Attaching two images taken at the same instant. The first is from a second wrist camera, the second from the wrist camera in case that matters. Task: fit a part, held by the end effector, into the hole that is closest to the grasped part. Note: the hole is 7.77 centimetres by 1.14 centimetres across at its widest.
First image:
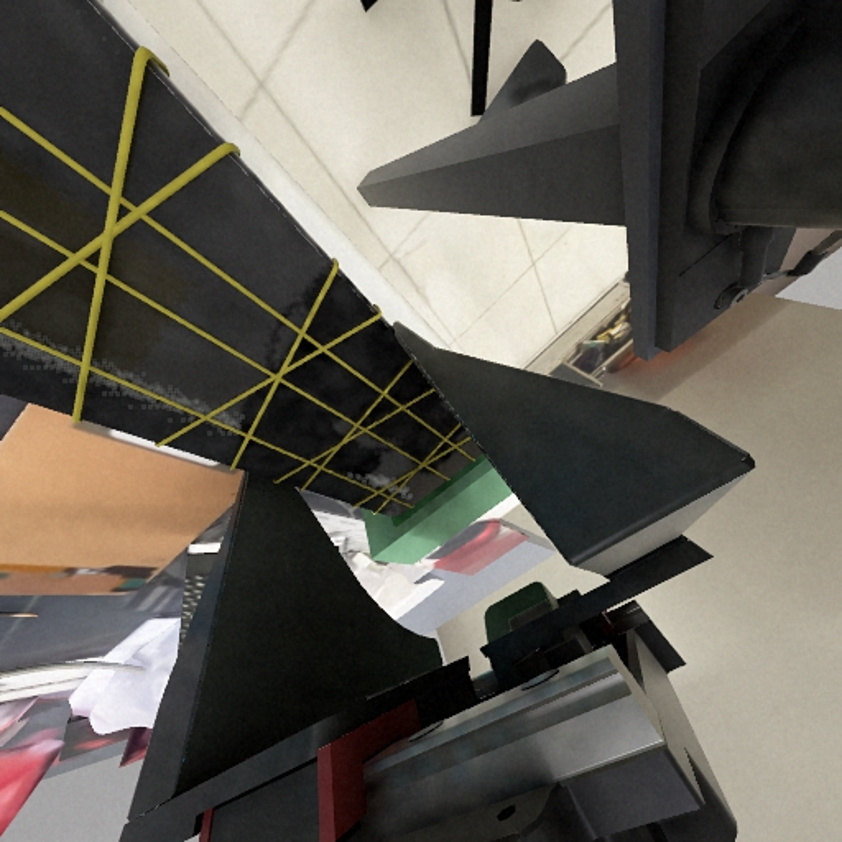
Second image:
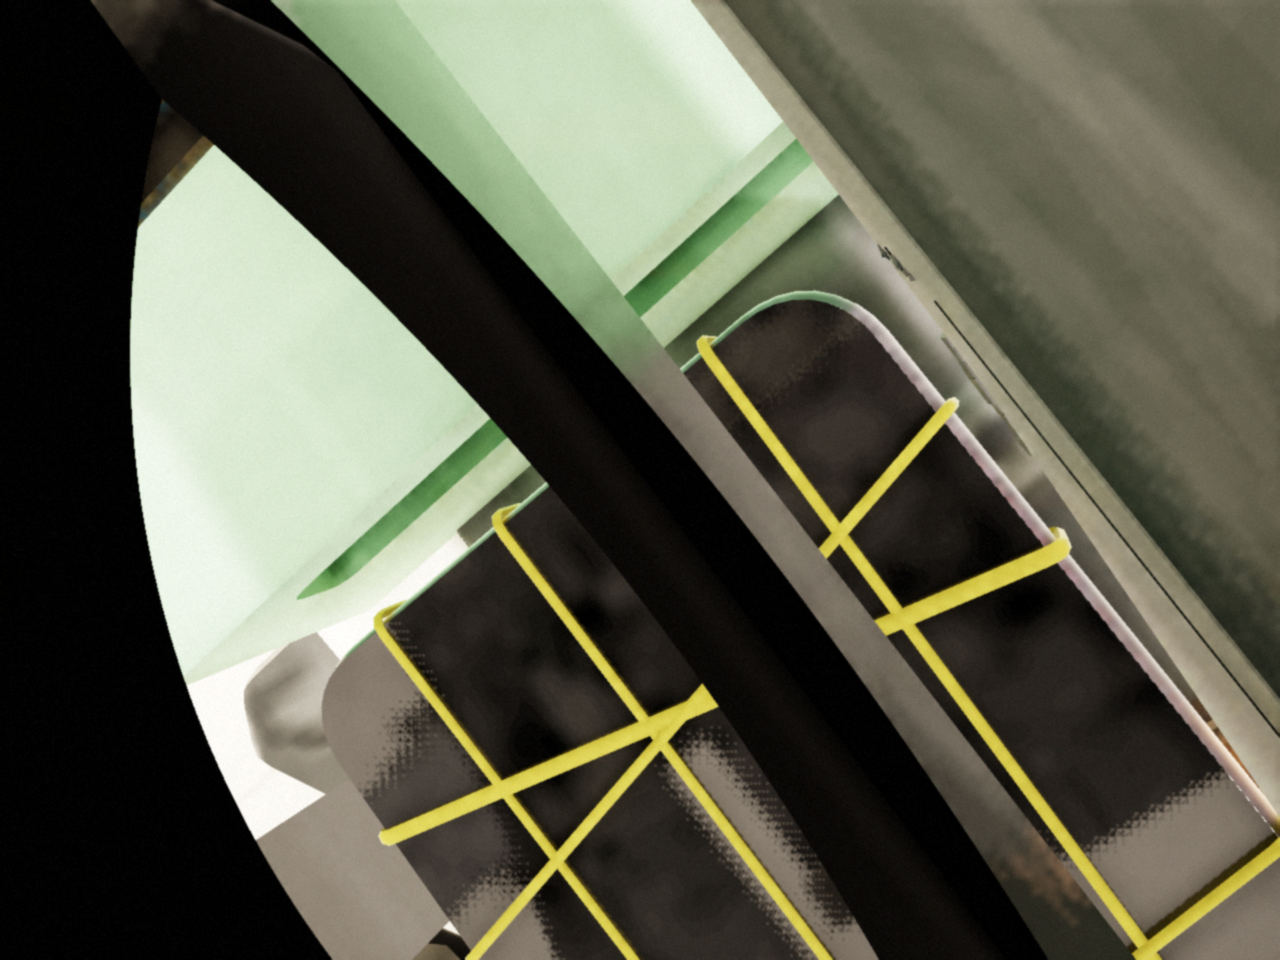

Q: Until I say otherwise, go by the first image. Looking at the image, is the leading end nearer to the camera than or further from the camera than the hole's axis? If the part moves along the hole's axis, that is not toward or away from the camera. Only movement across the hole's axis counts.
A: nearer
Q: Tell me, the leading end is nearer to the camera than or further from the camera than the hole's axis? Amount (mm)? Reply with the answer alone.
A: nearer, 6.1 mm
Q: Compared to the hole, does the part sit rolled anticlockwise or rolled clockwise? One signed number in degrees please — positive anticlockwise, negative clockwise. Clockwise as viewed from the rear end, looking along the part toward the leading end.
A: -1
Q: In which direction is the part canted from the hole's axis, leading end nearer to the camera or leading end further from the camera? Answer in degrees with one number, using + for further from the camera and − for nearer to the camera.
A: 0
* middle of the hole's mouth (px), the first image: (437, 485)
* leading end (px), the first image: (441, 478)
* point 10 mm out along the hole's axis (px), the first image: (428, 481)
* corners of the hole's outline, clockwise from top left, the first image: (390, 513), (481, 440), (492, 454), (394, 528)
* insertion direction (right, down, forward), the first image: [0.58, 0.46, 0.68]
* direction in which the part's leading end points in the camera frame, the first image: [0.57, 0.46, 0.68]
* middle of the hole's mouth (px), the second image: (551, 381)
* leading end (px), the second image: (533, 484)
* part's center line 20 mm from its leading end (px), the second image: (649, 638)
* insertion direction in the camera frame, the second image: [-0.61, -0.78, 0.11]
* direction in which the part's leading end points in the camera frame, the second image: [-0.60, -0.79, 0.11]
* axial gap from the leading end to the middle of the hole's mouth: 7.6 mm
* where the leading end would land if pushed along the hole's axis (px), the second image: (490, 427)
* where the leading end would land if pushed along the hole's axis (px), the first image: (448, 482)
